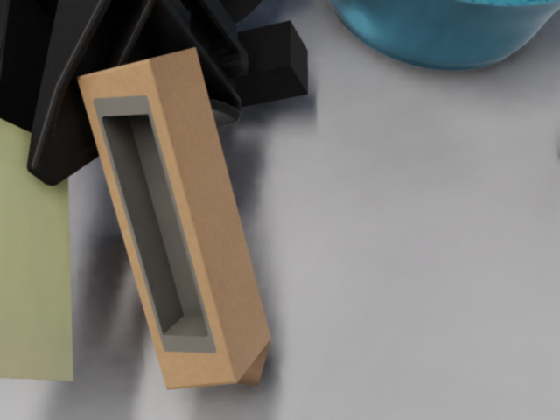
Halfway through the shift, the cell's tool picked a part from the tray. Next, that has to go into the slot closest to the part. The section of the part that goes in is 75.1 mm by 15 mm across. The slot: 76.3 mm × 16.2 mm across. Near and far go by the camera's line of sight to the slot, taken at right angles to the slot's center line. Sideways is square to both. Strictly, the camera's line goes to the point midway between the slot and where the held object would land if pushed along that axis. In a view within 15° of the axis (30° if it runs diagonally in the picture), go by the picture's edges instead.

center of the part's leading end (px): (51, 261)
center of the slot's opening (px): (155, 228)
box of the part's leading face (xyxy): [30, 150, 73, 381]
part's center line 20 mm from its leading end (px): (9, 253)
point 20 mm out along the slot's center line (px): (127, 247)
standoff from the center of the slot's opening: 17.3 mm
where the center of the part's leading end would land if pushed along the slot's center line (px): (79, 244)
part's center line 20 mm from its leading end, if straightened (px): (14, 283)
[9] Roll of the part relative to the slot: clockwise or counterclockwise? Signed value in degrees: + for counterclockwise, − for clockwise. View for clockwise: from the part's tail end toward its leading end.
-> 0
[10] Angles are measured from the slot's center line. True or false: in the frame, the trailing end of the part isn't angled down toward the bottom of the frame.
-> True
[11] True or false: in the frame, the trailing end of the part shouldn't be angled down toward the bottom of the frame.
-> False
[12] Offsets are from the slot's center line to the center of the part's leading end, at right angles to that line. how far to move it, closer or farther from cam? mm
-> closer, 27.8 mm
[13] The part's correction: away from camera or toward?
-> Toward the camera.
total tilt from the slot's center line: 26°
